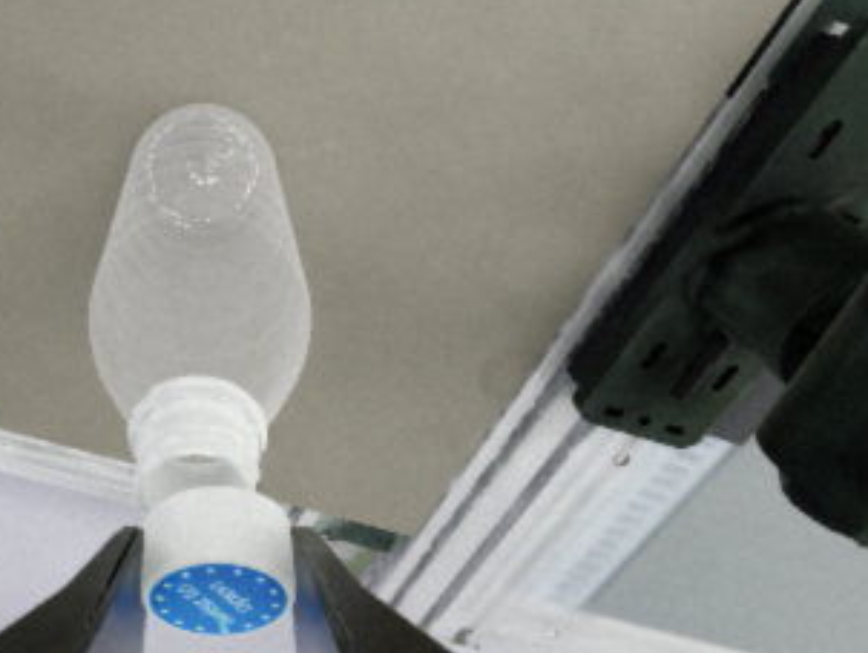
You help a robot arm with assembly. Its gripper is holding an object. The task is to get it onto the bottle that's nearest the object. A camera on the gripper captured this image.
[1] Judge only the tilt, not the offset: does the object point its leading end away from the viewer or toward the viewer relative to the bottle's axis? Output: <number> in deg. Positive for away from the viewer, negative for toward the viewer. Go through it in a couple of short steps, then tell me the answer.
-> If it were straight, the object would be seen about 47° from end-on
It's seen about 56° from end-on
Its tail end leans 56 - 47 = 9° away from the viewer, so its leading end points toward the viewer
=> -9

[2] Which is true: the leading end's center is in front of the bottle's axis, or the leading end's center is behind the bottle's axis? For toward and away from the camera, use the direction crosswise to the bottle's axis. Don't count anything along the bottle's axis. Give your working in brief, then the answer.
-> Leading end at [217, 531], bottle at [195, 496]
Gap along the axis ≈ 4.7 mm
Pushed straight on, it lands at [217, 514]
Its miss has a component of 18.4 px away from the viewer
Scale that way ≈ 3.47 px/mm
Offset = 18.4 / 3.47 = 5.3 mm
=> Behind

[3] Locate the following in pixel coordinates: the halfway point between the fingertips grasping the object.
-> [217, 521]

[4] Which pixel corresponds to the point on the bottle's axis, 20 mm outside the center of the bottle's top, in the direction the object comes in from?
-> [193, 573]

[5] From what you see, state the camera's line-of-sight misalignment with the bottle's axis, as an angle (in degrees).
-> 44

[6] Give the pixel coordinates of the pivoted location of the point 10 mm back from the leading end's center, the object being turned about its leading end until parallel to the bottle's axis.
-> [217, 570]
